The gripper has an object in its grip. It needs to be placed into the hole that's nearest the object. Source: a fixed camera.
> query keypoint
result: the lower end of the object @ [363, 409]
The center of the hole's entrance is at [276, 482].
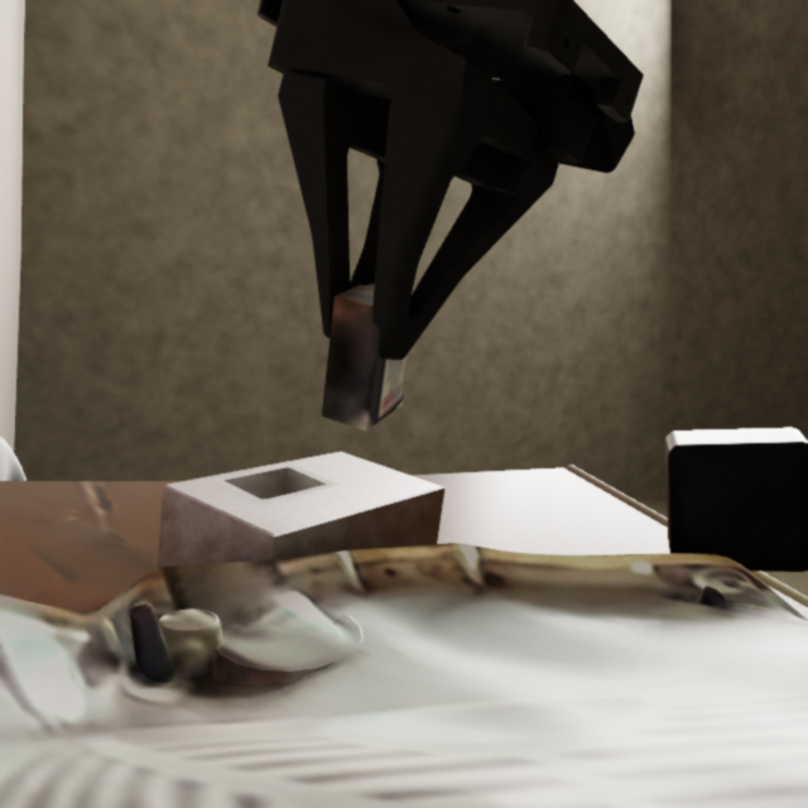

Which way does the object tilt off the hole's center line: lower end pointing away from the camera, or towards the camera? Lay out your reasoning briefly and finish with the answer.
If it were straight, the object would be seen about 78° from end-on
It's seen about 67° from end-on
Its rear end leans 78 - 67 = 11° towards the camera, so its lower end points away from the camera
Answer: Away
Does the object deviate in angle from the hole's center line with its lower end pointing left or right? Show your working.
Lower end at [363, 409]
30 mm back along its center line: [368, 323]
If it were straight, that would be at [374, 320]
The difference has a component of 6.3 px left
At about 3.1 px/mm, that's 6.3 / 3.1 = 2.0 mm
Its rear end leans asin(2.0 / 30) = 4° that way, so its lower end points right
Answer: Right
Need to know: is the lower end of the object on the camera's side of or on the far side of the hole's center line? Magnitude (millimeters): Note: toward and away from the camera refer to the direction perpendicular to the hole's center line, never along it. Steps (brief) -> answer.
Lower end at [363, 409], hole at [276, 482]
Gap along the axis ≈ 28.9 mm
Pushed straight in, it lands at [353, 492]
Its miss has a component of 2.3 px towards the camera
Scale that way ≈ 0.91 px/mm
Offset = 2.3 / 0.91 = 2.5 mm
Answer: Camera's side, 2.5 mm
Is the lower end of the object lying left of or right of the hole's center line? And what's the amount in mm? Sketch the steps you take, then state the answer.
Lower end at [363, 409], hole at [276, 482]
Gap along the axis ≈ 28.9 mm
Pushed straight in, it lands at [353, 492]
Its miss has a component of 77.4 px right
Scale that way ≈ 2.95 px/mm
Offset = 77.4 / 2.95 = 26.2 mm
Answer: Right, 26.2 mm
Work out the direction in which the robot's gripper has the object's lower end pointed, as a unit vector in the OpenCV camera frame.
[-0.07, 0.92, 0.39]
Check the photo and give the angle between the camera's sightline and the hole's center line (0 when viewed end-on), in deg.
72 deg
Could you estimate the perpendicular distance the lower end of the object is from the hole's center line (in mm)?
26.3 mm
